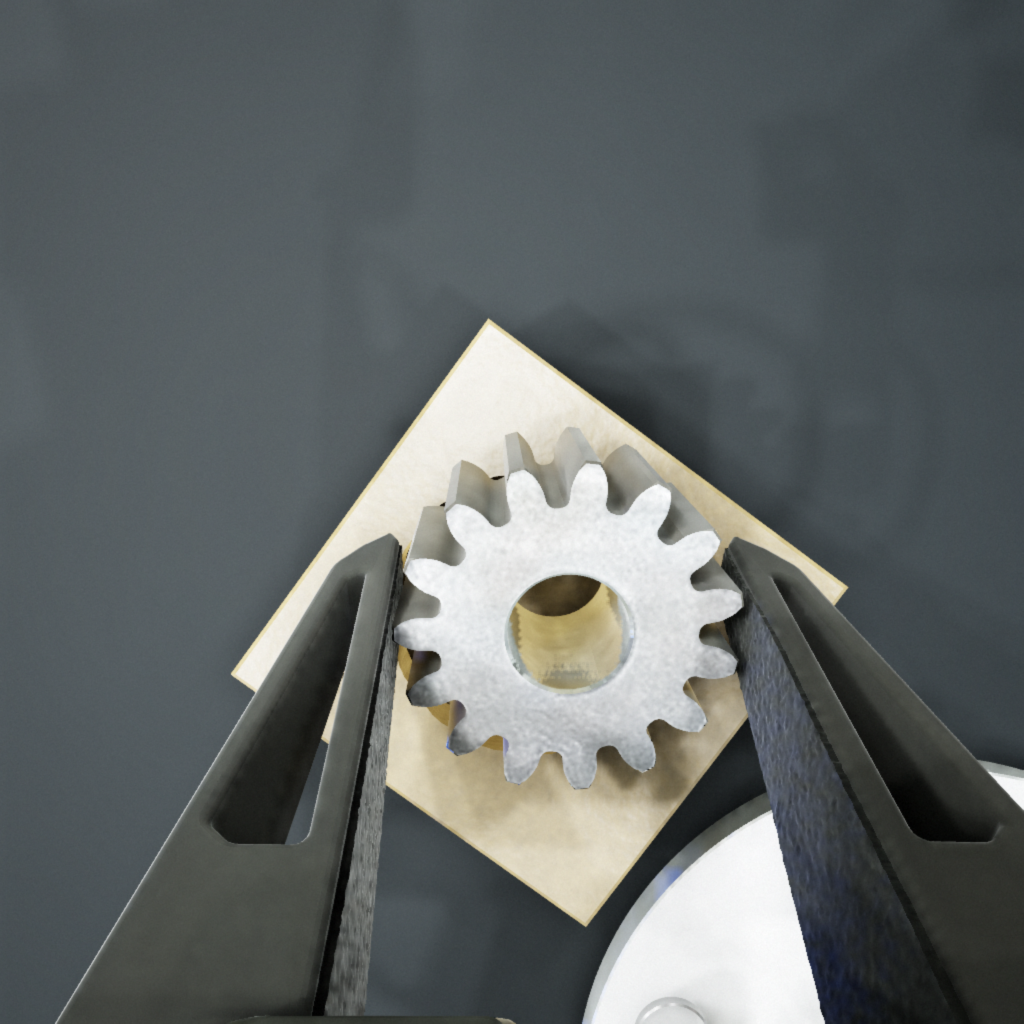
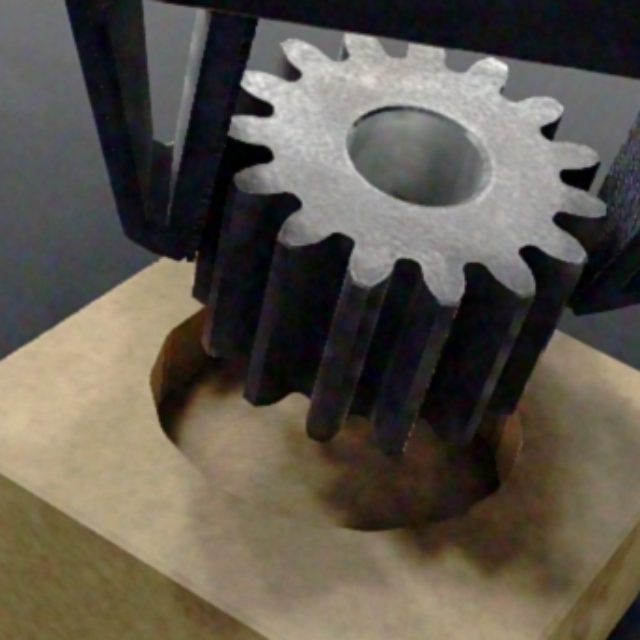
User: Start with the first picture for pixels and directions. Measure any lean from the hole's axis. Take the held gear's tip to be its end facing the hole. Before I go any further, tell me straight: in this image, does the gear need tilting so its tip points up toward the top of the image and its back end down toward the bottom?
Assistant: No

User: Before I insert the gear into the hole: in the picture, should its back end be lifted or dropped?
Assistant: Lifted

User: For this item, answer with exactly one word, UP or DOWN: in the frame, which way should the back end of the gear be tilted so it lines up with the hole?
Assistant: UP

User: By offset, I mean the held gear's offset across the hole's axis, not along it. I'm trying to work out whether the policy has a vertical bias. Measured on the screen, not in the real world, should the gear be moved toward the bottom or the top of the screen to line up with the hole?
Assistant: Bottom

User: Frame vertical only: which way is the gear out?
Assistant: Toward the top

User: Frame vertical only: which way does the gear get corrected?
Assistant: Toward the bottom

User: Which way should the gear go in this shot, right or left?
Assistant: It should go left.

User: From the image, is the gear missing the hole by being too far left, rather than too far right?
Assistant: No
